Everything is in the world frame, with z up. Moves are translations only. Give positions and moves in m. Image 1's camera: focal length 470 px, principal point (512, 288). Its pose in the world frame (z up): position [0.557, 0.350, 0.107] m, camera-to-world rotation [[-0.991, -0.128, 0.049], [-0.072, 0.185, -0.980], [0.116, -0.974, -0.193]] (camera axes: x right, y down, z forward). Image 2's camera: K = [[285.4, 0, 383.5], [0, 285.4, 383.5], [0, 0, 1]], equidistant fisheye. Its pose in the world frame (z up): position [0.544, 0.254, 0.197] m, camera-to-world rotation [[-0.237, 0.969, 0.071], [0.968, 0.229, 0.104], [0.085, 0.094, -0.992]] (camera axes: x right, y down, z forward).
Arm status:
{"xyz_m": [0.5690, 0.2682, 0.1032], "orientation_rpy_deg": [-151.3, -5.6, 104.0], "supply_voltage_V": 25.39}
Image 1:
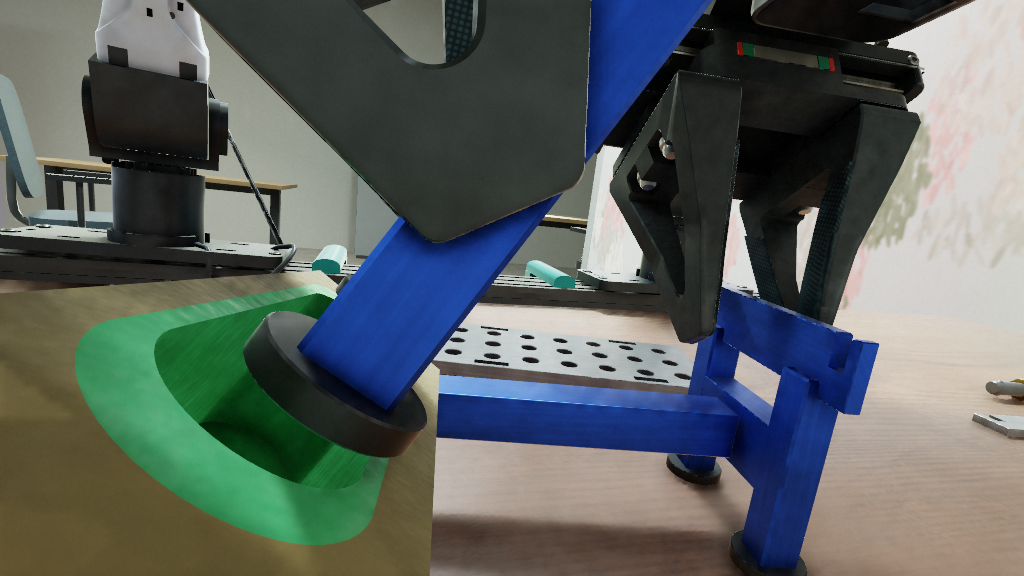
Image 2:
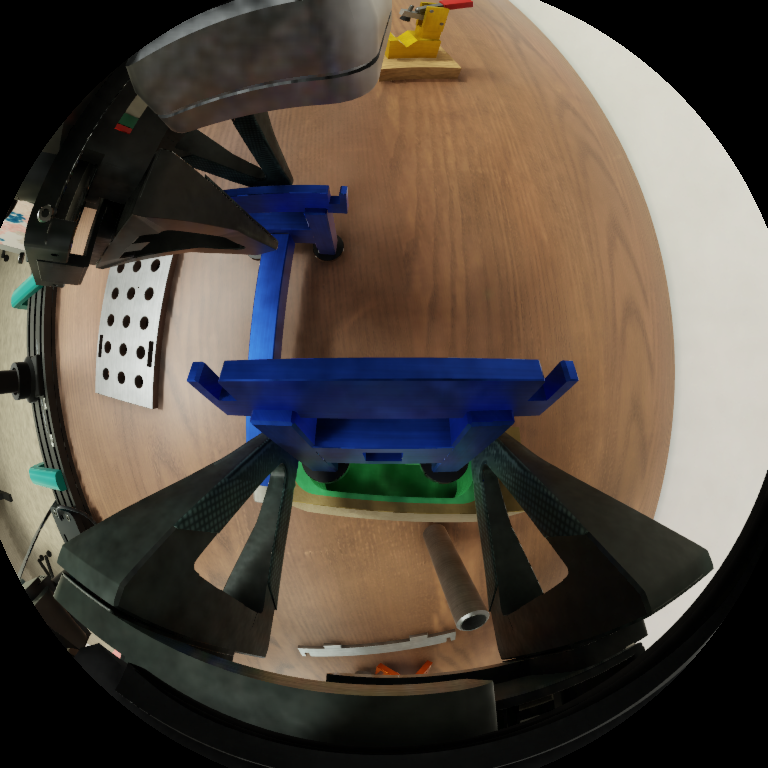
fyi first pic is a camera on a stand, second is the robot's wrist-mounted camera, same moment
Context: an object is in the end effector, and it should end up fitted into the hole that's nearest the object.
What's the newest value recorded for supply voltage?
25.39 V

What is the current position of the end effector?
[0.5690, 0.2682, 0.1032]
